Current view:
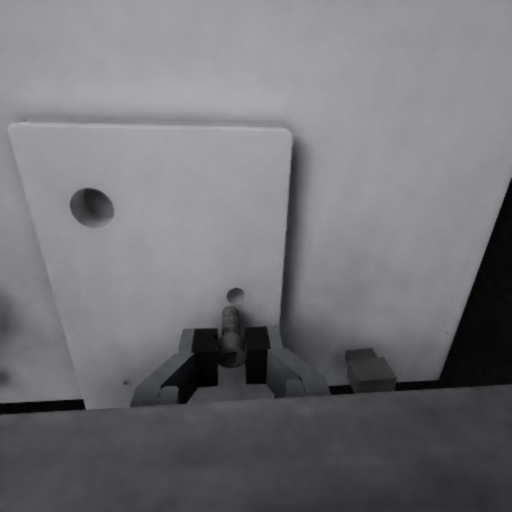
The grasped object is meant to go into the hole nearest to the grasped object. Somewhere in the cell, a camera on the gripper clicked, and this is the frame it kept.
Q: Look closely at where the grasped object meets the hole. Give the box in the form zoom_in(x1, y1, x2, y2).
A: zoom_in(180, 260, 290, 370)
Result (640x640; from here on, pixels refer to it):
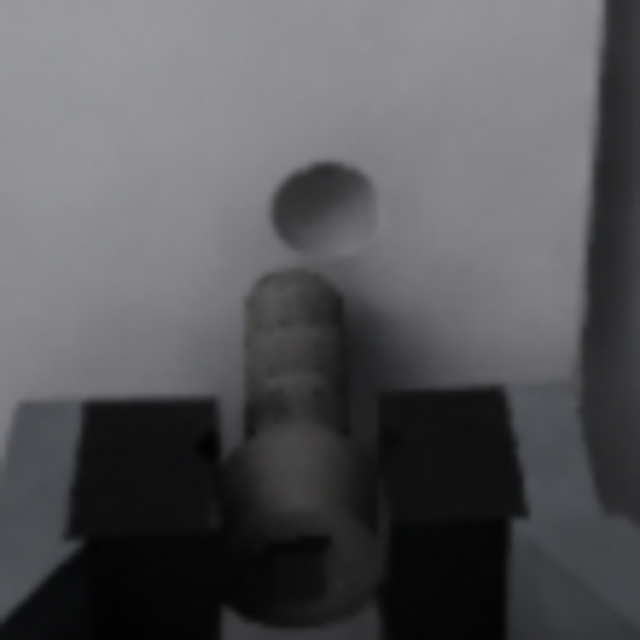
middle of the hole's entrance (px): x=326, y=212
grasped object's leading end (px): x=294, y=303
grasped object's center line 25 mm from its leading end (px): x=298, y=534
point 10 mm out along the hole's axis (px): x=331, y=281
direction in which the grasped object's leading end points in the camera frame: [-0.08, -0.52, 0.85]
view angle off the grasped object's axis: 40.9 deg
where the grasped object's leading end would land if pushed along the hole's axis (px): x=294, y=291
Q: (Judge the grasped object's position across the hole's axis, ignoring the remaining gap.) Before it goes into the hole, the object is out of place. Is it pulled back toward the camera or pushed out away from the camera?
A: Pushed out
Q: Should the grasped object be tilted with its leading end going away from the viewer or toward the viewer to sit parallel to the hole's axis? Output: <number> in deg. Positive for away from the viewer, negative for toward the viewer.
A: +6.0
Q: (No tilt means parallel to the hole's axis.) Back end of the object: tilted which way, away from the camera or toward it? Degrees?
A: Away from the camera, 6.0°
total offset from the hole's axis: 8.2 mm
